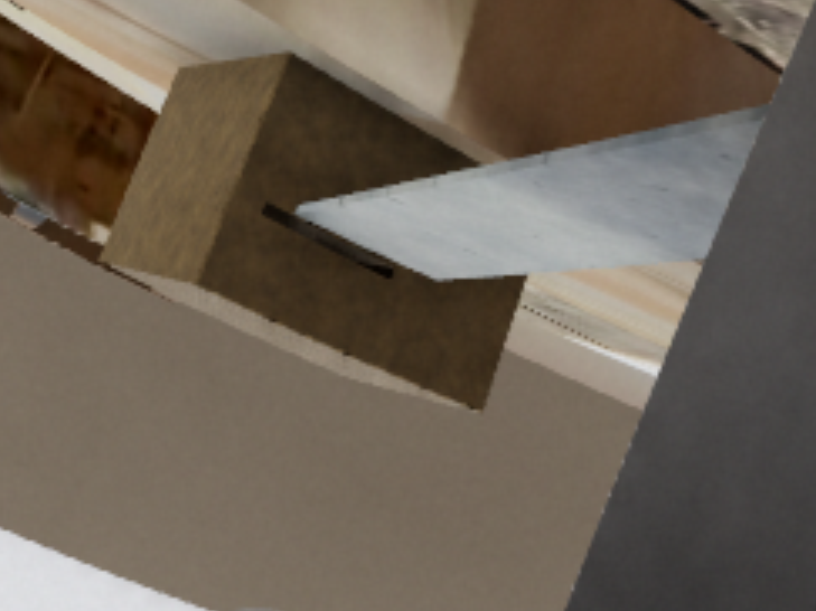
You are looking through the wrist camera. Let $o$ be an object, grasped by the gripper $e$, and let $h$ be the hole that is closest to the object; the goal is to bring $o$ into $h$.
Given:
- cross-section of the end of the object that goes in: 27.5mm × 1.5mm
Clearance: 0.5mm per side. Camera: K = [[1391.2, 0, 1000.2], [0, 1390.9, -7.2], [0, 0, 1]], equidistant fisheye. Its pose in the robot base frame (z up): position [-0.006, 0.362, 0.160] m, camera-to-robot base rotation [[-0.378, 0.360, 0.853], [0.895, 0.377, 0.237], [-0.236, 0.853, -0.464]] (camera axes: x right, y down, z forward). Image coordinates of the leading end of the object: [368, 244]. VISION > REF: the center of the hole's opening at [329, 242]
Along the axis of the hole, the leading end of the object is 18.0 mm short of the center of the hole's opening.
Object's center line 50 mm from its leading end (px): [509, 225]
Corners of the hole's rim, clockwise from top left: [266, 201], [395, 267], [390, 280], [261, 214]
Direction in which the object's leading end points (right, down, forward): [-0.75, 0.20, 0.64]
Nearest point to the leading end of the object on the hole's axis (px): [378, 247]
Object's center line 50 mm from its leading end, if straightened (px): [541, 261]
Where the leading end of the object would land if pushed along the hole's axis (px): [320, 238]
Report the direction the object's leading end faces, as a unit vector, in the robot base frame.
[0.90, -0.44, 0.05]
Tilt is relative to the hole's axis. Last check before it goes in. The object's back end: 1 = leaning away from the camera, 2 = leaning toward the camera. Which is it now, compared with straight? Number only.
2
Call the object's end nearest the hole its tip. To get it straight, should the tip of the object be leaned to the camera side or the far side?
Lean it 6° to the camera side.
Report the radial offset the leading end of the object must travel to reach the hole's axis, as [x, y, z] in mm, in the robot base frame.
[1.1, 1.6, -0.2]
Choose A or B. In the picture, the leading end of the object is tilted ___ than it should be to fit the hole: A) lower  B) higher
A
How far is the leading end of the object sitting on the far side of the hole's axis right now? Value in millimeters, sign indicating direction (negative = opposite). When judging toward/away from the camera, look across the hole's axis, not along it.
-2
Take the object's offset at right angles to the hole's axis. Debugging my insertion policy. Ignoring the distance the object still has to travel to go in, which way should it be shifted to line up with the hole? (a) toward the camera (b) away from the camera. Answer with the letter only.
b
